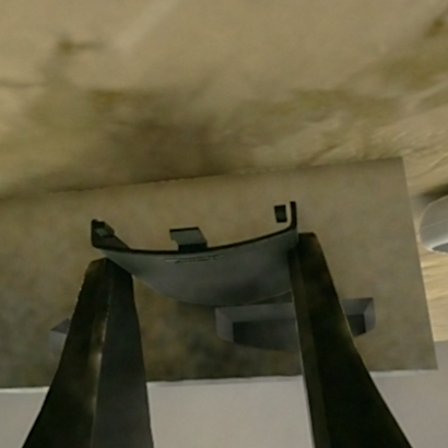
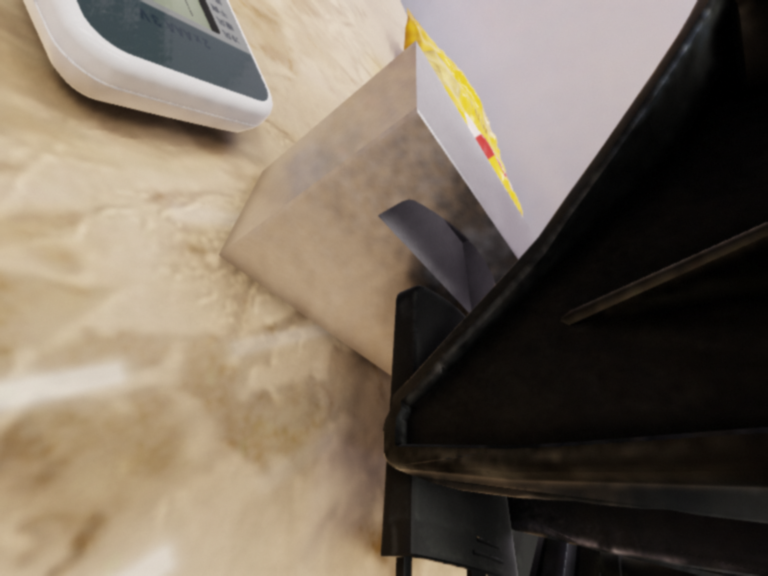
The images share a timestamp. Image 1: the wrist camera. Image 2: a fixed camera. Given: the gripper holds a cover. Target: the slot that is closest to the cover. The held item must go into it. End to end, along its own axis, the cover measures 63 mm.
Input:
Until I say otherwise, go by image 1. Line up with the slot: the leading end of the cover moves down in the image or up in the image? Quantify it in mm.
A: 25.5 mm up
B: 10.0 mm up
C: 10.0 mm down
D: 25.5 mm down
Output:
C
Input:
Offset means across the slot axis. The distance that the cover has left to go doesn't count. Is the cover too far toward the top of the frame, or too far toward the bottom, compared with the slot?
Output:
Too far toward the top
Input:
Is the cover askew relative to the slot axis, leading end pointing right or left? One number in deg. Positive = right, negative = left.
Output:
-1.1
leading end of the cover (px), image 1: (231, 290)
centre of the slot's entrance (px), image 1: (294, 326)
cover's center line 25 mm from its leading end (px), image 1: (217, 270)
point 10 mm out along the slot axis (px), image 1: (292, 321)
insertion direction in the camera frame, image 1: [0.18, 0.32, 0.93]
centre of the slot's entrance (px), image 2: (453, 262)
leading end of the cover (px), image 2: (450, 316)
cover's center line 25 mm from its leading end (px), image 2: (456, 401)
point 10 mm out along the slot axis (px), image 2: (457, 293)
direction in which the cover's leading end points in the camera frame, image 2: [0.07, -0.73, 0.68]
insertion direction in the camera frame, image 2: [0.05, -0.74, 0.67]
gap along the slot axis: 1.3 mm
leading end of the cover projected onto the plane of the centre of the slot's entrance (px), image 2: (449, 312)
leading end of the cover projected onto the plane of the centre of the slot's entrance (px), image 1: (232, 291)
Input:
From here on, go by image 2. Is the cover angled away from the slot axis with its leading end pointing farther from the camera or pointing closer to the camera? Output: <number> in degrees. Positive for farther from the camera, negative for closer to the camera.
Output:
+1.0
